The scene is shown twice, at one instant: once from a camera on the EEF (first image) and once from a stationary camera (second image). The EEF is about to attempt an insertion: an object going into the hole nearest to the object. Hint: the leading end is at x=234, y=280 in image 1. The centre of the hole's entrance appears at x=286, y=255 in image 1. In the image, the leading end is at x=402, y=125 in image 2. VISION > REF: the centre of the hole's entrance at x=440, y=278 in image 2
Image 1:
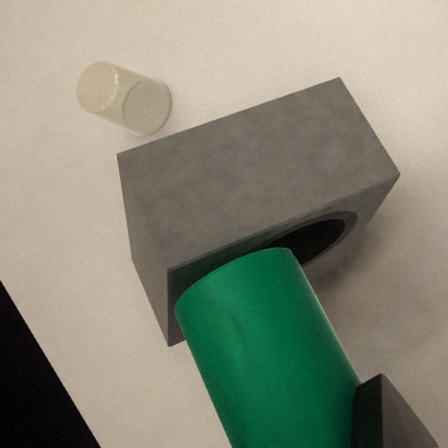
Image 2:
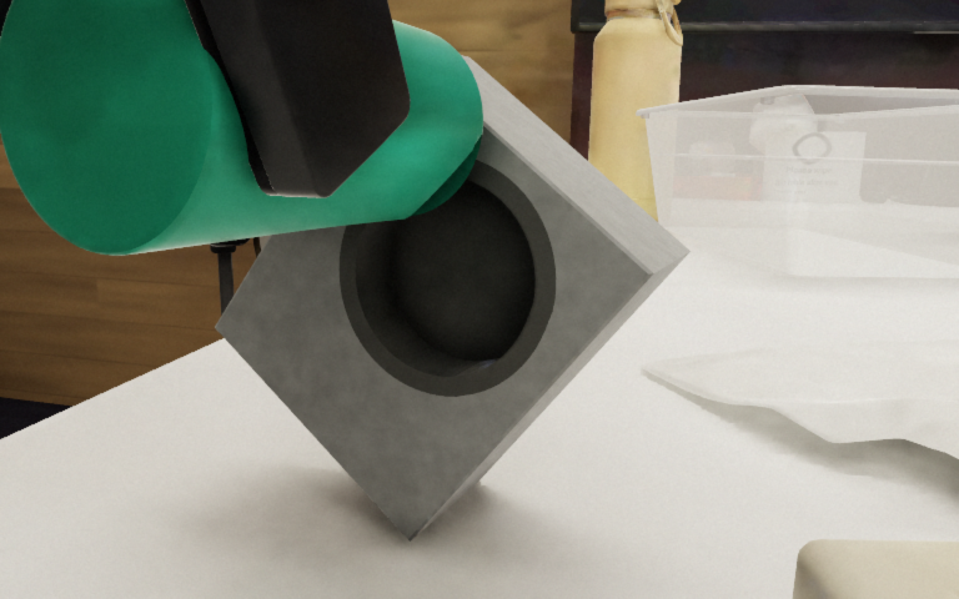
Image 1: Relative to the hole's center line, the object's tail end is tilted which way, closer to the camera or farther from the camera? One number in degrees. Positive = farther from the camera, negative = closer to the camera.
-1
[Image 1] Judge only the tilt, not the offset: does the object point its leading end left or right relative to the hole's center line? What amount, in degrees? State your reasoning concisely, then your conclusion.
Leading end at x=234, y=280
30 mm back along its center line: x=292, y=402
If it were straight, that would be at x=292, y=402
The difference has a component of 0.5 px right
At about 4.66 px/mm, that's 0.5 / 4.66 = 0.1 mm
Its tail end leans asin(0.1 / 30) = 0° that way
=> 0°
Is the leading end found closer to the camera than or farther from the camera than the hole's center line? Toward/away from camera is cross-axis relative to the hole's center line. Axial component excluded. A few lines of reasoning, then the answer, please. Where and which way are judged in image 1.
Image 1: leading end at x=234, y=280, hole at x=286, y=255
Image 2: leading end at x=402, y=125, hole at x=440, y=278
Let g be the gap along the axis, d the offset away from image 1's camera, and s the offset to the right in image 1
s ≈ -14.5 mm
In image 1 it looks -0.5 mm out along the axis: 0.97 g + 0.25 d + 0.01 s = -0.5
In image 2 it looks -26.6 mm across the axis (down is positive): 0.74 d + 0.68 s = -26.6
Solving: g = 5.5 mm, d = -22.6 mm
=> Closer
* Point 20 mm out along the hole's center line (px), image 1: x=321, y=322
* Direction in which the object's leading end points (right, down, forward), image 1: [-0.44, -0.81, 0.39]
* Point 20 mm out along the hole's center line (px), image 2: x=379, y=296
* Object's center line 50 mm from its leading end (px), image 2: x=171, y=102
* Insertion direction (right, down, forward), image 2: [0.43, -0.17, 0.89]
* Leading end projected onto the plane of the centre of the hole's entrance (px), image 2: x=418, y=126
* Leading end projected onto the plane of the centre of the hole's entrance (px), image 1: x=224, y=260
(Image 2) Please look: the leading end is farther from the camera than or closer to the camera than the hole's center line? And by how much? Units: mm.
Farther, 0.6 mm
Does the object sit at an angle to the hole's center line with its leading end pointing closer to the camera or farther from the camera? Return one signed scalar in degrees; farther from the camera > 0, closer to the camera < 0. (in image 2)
+1
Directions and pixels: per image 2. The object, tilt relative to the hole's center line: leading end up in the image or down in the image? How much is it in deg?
Down, 1°
